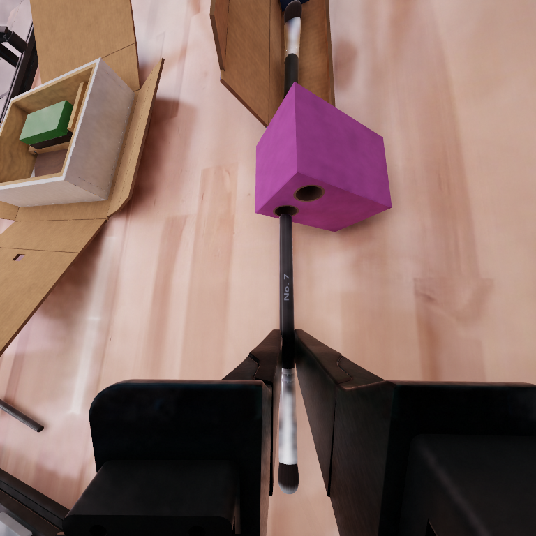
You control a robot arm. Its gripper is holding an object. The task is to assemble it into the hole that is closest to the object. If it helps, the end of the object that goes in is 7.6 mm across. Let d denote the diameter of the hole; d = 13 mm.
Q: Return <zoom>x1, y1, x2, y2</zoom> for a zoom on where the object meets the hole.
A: <zoom>230, 190, 330, 290</zoom>
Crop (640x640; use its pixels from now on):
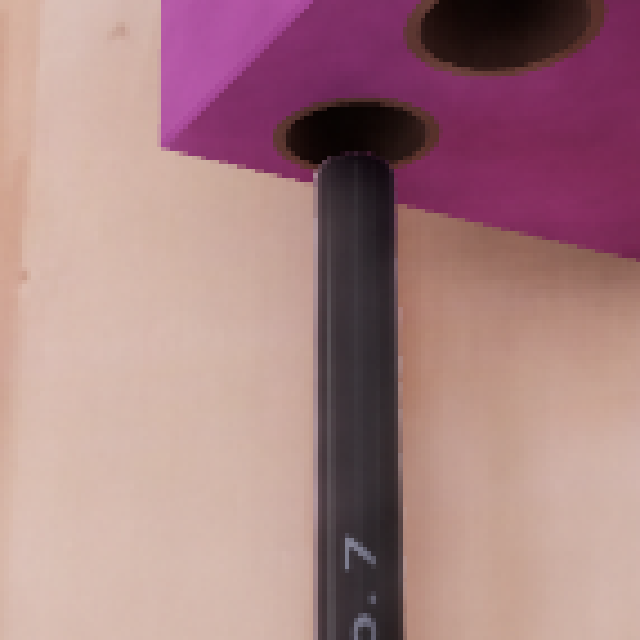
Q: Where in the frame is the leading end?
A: [354, 157]
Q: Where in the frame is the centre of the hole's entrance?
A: [356, 138]
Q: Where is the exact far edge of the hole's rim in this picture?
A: [356, 169]
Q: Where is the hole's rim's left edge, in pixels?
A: [285, 141]
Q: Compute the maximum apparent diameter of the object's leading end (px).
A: 77 px
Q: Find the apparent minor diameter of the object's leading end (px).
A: 32 px
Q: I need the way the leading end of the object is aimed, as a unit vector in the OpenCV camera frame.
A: [0.00, -0.99, 0.16]
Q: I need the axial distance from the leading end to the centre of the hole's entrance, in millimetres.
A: 3.4 mm
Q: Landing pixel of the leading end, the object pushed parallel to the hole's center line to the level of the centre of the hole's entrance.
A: [353, 121]
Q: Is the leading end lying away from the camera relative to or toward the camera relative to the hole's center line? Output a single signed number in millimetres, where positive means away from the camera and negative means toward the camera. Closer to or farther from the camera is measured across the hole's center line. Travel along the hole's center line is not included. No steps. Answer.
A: -3.2
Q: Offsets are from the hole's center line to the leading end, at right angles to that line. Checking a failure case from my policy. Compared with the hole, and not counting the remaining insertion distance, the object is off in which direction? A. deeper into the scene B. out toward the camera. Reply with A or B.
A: B
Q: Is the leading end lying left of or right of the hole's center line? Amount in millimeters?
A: Left, 0.2 mm
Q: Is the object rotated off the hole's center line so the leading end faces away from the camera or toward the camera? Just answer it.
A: Toward
